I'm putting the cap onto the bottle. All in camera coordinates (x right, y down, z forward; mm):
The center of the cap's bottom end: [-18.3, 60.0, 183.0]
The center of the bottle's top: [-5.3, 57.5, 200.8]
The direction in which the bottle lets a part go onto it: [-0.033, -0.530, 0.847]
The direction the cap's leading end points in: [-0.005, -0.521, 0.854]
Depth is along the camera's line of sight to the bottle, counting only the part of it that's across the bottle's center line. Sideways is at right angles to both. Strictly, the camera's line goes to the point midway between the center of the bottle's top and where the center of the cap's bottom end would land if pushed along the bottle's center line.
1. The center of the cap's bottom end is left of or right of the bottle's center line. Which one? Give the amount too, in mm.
Left, 13.9 mm
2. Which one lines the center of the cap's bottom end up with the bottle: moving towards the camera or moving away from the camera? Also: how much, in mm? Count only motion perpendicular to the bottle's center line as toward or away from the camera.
Away, 6.6 mm
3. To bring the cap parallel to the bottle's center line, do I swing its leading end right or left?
Left
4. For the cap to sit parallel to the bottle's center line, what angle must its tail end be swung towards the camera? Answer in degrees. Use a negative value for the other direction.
-1
